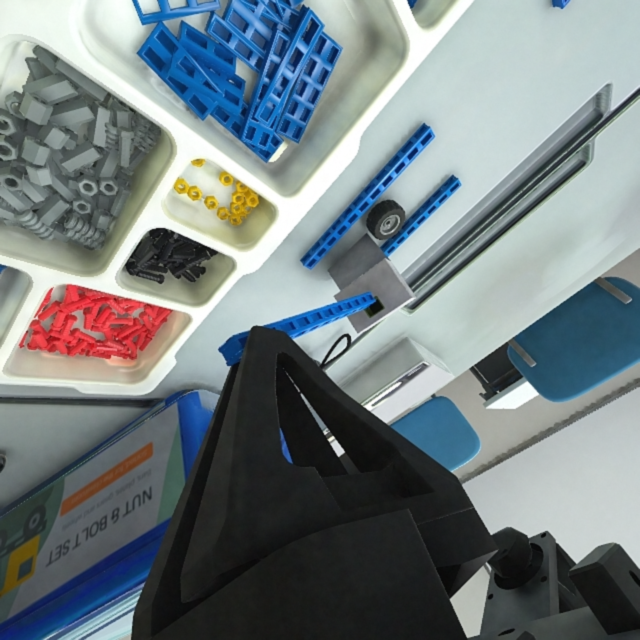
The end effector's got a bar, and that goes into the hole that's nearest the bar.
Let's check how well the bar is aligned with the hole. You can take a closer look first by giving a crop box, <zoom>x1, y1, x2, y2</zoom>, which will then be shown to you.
<zoom>320, 260, 420, 360</zoom>
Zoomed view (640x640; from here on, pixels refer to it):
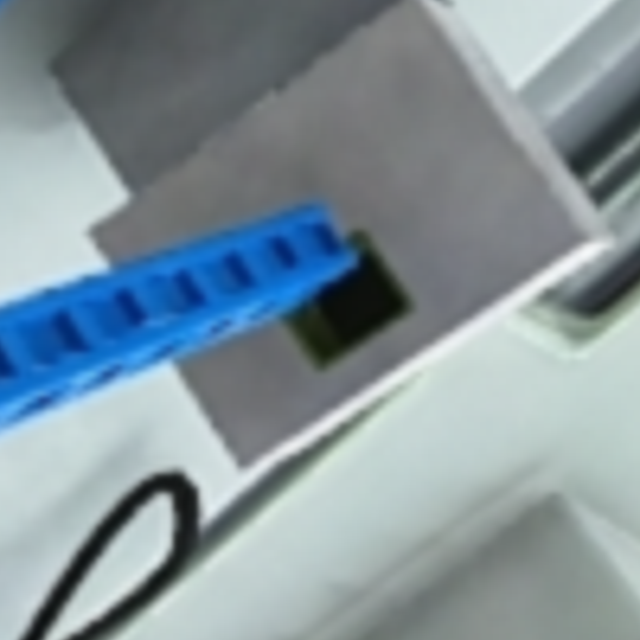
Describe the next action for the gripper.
Tilt the bar's tail end 7 degrees right and 7 degrees up in the image, pivoting on its leading end. Shift the bar 1 mm right and 5 mm down in the image. Then guide it straight in.
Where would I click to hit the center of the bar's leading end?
(305, 255)
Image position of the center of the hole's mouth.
(340, 300)
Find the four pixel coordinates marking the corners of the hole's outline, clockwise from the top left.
(275, 294), (358, 236), (406, 307), (321, 364)
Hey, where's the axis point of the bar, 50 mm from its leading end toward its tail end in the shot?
(90, 335)
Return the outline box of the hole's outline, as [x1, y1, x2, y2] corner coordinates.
[275, 236, 406, 364]
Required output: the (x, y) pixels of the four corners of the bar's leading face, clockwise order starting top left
(251, 250), (320, 199), (360, 260), (290, 309)
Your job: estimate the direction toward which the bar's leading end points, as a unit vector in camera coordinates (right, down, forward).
[0.50, -0.19, 0.84]
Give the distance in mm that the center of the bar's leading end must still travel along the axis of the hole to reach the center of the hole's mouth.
Unclear when looking along the axis: about 7 to 31 mm. A side view would settle it.
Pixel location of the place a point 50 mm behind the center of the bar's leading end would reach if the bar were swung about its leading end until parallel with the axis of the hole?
(154, 262)
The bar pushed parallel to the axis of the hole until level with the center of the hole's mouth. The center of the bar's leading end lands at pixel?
(331, 254)
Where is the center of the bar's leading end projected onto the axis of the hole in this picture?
(314, 304)
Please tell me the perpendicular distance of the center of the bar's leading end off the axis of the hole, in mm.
5 mm
